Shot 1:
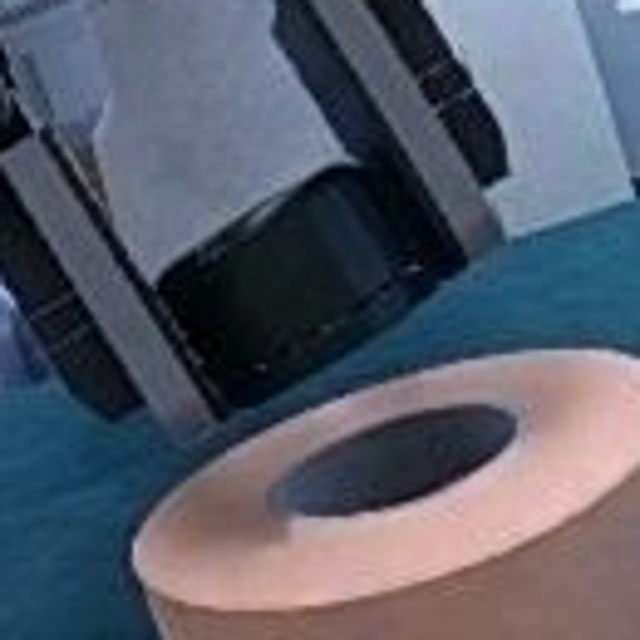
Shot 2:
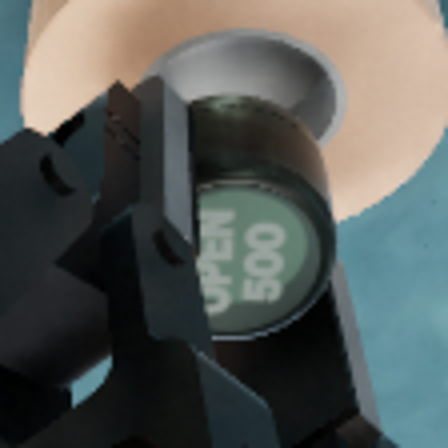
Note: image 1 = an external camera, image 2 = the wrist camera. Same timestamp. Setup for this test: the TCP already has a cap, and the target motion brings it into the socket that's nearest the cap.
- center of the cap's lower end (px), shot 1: (336, 349)
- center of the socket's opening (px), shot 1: (397, 457)
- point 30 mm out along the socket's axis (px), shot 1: (322, 230)
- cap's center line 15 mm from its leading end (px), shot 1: (270, 243)
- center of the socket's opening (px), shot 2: (240, 107)
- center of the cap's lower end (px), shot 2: (227, 178)
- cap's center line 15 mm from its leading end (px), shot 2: (232, 241)
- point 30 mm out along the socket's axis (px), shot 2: (250, 264)
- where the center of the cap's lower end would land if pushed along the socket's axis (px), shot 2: (223, 99)
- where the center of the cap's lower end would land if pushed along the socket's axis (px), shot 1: (375, 469)
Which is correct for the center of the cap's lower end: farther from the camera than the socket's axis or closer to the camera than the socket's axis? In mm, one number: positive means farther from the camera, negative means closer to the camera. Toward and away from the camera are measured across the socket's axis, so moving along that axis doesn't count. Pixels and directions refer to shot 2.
-2.0
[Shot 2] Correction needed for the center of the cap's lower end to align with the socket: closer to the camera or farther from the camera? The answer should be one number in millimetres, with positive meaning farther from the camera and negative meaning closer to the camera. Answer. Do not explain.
2.0
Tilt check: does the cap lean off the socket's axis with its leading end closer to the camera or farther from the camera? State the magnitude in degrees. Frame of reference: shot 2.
farther, 15 deg
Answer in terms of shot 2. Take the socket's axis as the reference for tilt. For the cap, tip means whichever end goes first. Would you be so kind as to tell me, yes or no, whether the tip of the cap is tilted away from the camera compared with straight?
Yes
